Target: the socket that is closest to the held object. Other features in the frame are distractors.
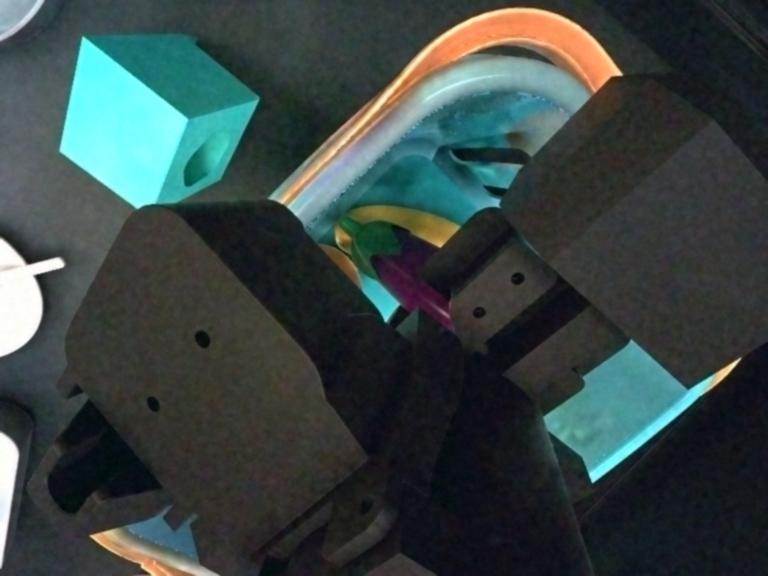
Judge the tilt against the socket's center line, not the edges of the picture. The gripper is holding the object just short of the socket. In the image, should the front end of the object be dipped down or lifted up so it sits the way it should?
up
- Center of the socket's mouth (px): [206, 158]
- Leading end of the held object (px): [341, 220]
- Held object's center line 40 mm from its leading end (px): [413, 272]
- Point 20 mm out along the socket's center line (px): [245, 188]
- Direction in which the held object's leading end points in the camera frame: [-0.81, -0.57, -0.12]
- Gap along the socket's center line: 60.9 mm
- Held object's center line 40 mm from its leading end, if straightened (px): [411, 275]
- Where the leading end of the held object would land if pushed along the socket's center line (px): [226, 129]
